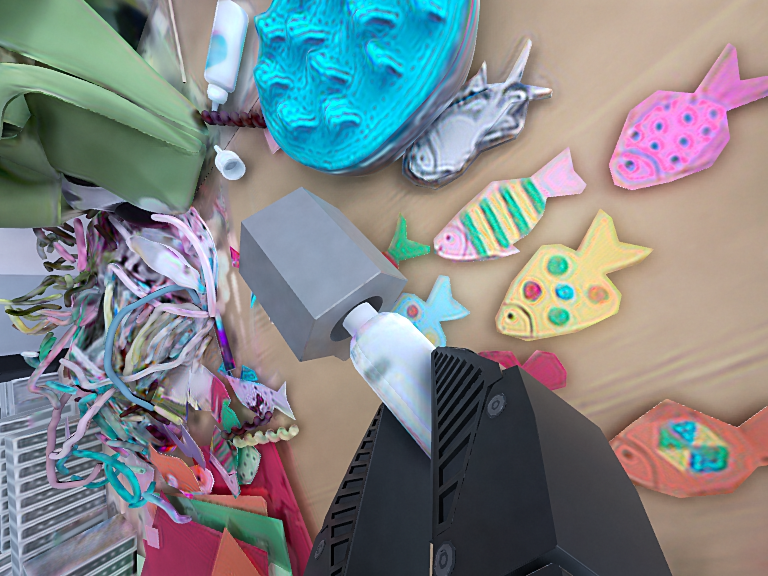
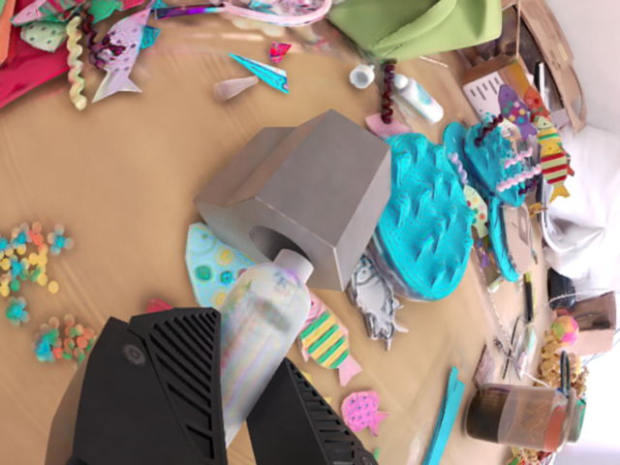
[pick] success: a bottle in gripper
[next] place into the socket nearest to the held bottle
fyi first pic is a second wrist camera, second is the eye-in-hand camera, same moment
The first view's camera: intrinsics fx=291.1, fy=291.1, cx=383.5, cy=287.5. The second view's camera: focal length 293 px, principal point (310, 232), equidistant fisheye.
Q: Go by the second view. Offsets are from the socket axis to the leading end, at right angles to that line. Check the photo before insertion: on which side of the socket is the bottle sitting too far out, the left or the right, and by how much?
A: The right, 8 mm

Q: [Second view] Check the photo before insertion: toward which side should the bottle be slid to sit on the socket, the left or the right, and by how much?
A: The left, 8 mm

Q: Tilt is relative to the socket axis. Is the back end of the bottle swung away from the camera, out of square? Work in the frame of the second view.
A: Yes

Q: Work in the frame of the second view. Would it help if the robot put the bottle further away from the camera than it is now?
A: Yes

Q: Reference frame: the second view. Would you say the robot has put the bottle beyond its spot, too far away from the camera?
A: No

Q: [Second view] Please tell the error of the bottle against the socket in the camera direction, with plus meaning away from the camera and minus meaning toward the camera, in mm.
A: -5 mm
